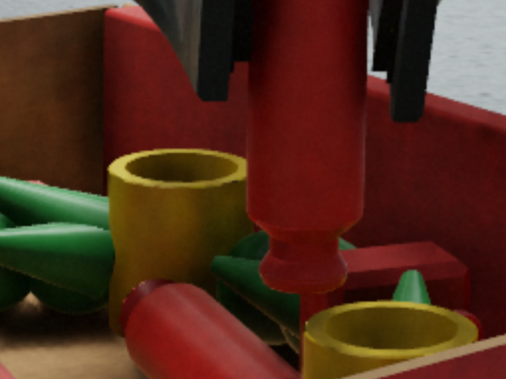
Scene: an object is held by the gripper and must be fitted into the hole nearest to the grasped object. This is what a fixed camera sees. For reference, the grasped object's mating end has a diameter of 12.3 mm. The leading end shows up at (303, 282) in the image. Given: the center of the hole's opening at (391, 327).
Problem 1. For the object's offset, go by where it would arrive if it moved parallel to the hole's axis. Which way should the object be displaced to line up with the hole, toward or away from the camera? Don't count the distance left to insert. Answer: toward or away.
toward

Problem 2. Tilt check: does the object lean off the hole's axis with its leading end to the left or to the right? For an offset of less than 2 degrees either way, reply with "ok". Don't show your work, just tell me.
ok

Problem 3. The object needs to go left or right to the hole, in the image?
Right

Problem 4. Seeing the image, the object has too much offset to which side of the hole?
The left

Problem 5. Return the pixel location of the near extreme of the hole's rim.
(391, 350)

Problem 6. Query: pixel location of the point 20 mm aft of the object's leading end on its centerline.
(306, 142)

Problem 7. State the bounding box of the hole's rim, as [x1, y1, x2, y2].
[323, 306, 458, 349]

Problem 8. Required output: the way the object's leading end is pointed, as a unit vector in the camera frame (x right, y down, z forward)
[-0.05, 0.96, 0.28]

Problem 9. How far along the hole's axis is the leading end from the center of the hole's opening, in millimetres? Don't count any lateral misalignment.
5 mm

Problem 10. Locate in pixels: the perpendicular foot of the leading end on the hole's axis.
(392, 292)

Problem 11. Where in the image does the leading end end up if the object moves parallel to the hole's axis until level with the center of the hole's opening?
(302, 317)

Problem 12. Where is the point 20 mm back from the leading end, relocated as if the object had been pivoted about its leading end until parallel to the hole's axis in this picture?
(305, 142)

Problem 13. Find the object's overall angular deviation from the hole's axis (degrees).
0 degrees
